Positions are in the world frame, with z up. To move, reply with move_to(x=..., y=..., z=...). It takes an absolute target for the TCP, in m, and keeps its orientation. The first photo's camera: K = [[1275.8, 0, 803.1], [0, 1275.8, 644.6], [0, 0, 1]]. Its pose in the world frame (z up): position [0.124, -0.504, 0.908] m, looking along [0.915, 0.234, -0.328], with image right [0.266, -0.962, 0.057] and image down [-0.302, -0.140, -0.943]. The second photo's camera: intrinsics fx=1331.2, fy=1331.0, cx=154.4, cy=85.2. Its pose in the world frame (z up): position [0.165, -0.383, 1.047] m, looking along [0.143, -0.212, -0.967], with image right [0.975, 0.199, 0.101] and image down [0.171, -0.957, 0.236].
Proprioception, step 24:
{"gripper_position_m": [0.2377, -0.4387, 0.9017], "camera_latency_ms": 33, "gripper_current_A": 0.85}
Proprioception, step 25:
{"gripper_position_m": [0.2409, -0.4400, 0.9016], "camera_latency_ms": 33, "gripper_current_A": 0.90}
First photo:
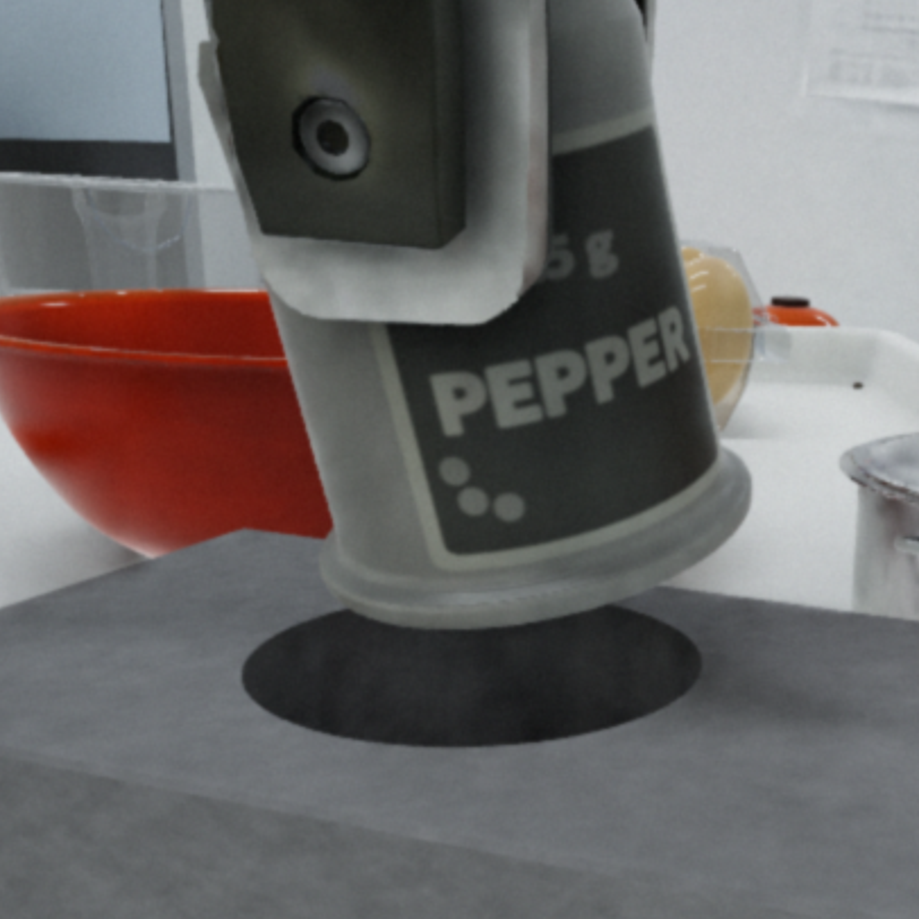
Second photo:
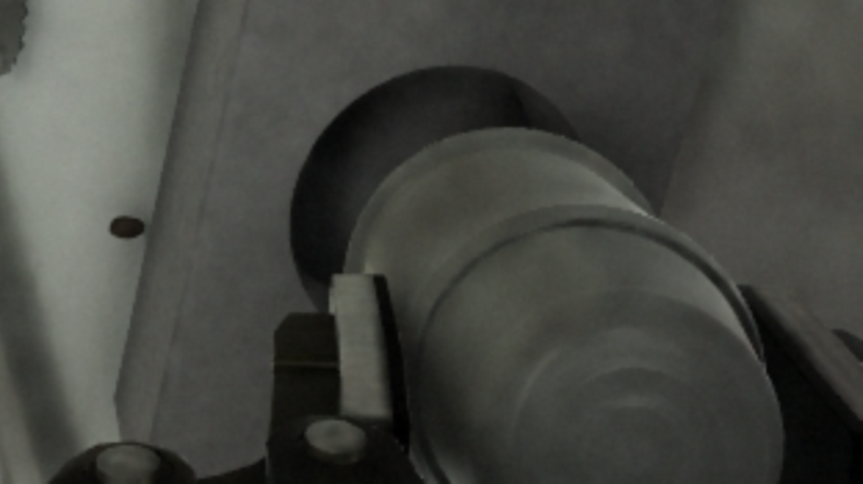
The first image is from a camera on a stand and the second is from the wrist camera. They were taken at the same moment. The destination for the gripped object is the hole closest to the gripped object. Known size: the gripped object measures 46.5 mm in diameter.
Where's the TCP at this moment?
[0.2409, -0.4400, 0.9016]
